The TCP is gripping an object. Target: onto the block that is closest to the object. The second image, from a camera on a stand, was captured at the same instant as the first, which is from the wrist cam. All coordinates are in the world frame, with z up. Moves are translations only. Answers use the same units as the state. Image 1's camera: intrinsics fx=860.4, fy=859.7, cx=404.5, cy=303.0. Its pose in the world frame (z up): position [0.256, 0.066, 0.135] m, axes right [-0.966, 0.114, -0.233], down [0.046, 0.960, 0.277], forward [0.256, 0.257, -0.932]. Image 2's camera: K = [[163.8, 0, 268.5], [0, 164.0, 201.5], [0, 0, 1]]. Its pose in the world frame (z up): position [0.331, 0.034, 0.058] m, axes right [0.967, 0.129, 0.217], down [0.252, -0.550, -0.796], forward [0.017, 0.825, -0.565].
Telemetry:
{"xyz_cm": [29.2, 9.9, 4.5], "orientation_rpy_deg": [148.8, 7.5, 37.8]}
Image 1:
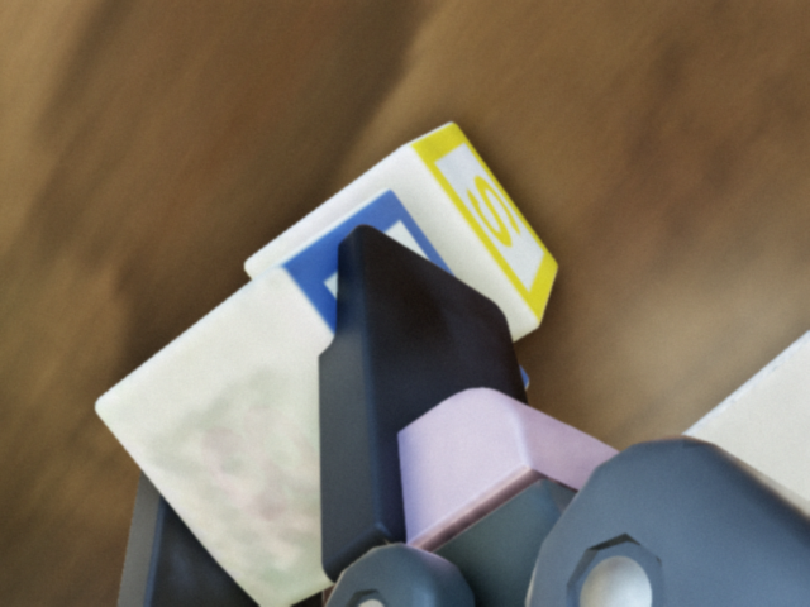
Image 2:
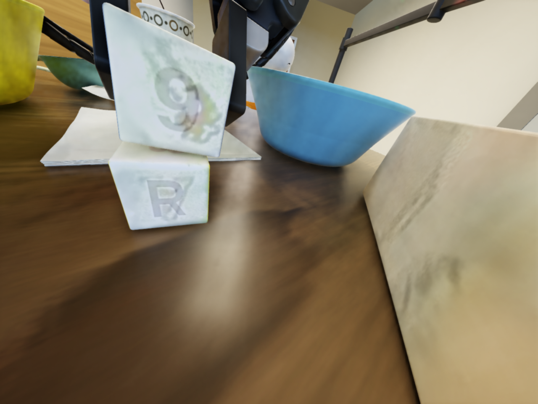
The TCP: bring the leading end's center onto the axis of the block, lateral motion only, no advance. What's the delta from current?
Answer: [-0.1, -0.5, 0.0]
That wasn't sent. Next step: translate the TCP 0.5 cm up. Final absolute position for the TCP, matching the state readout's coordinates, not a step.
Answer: [29.2, 9.9, 5.0]
